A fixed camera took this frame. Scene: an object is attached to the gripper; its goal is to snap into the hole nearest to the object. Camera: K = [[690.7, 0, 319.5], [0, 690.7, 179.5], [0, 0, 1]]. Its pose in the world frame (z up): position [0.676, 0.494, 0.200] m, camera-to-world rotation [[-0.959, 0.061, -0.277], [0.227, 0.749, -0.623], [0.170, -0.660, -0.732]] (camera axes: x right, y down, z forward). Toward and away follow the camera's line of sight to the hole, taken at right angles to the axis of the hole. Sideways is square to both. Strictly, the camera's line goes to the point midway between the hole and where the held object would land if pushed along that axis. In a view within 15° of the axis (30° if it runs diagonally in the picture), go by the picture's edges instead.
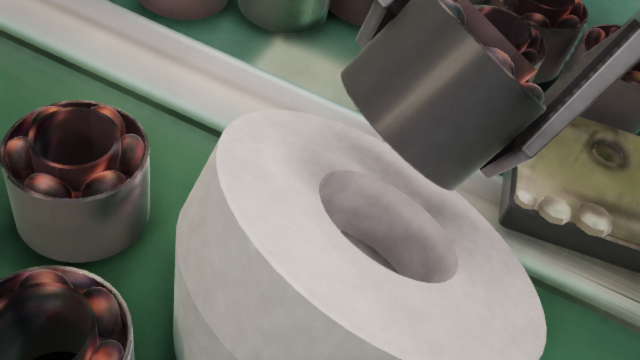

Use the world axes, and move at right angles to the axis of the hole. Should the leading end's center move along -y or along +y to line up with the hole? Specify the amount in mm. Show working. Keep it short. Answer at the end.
Move right ≈ 12.9 mm, along [-0.72, 0.67, -0.18]
Move farther from the camera ≈ -5.3 mm, along [-0.57, -0.72, -0.39]
y: 12.9 × 0.67 + -5.3 × -0.72 = 12.5 mm
=> 12.5 mm +y
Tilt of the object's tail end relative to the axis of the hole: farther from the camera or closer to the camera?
Farther
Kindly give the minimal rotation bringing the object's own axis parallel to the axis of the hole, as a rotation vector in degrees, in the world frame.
[0, 14, 3]
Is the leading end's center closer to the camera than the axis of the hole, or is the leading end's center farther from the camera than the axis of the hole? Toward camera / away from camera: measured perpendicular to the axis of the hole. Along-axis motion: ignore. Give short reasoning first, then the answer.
Leading end at (398,130), hole at (389,222)
Gap along the axis ≈ 22.2 mm
Pushed straight in, it lands at (357,190)
Its miss has a component of 8.0 px farther from the camera
Scale that way ≈ 1.52 px/mm
Offset = 8.0 / 1.52 = 5.3 mm
=> Farther
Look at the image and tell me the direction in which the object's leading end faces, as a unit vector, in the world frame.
[0.60, 0.14, -0.78]
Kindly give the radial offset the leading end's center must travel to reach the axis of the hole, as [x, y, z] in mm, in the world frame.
[-6.3, 12.4, -0.3]
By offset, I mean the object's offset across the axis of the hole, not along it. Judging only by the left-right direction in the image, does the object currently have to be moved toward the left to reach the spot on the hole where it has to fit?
No
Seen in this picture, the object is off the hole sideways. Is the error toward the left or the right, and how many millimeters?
Toward the left, 12.9 mm
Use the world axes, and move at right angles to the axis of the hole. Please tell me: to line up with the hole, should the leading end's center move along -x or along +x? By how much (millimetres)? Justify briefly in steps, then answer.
Move right ≈ 12.9 mm, along [-0.72, 0.67, -0.18]
Move farther from the camera ≈ -5.3 mm, along [-0.57, -0.72, -0.39]
x: 12.9 × -0.72 + -5.3 × -0.57 = -6.3 mm
=> 6.3 mm -x
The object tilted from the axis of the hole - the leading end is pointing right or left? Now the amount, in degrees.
11° left
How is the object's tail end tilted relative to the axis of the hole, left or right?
Right
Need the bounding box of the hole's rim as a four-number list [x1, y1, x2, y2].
[319, 170, 458, 283]
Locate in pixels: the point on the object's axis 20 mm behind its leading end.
(452,79)
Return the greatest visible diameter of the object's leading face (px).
164
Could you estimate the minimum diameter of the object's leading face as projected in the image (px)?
32
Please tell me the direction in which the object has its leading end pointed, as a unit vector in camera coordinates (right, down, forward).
[-0.68, 0.66, 0.32]
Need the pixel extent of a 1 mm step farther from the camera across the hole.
1.6
